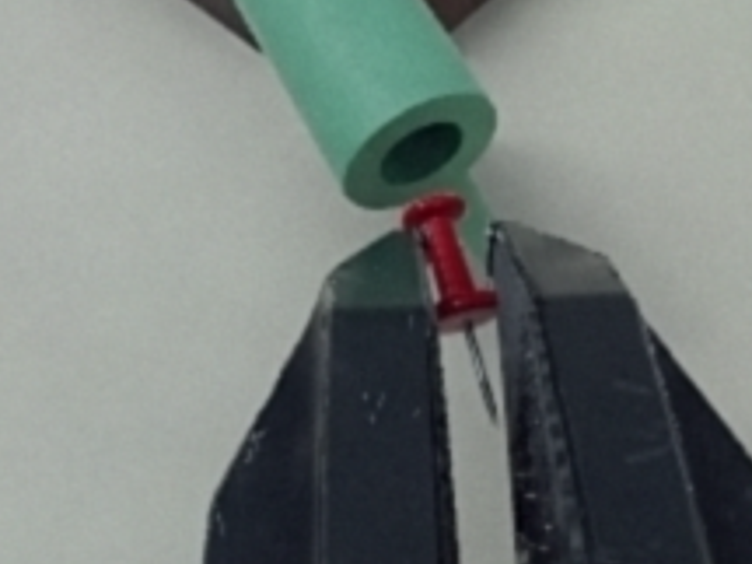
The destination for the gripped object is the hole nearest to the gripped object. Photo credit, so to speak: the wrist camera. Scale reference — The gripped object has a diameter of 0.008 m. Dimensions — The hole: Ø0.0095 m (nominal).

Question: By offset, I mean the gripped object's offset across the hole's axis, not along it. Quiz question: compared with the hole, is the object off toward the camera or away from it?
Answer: Away from it
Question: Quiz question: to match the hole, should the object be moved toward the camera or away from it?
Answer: Toward it
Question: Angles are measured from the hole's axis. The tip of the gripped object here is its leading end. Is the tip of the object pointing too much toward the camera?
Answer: Yes
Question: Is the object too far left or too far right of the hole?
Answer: left
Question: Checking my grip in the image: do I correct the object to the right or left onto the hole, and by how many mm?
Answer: Right, 2 mm
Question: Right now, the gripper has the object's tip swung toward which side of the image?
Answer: Right
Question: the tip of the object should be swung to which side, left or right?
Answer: left
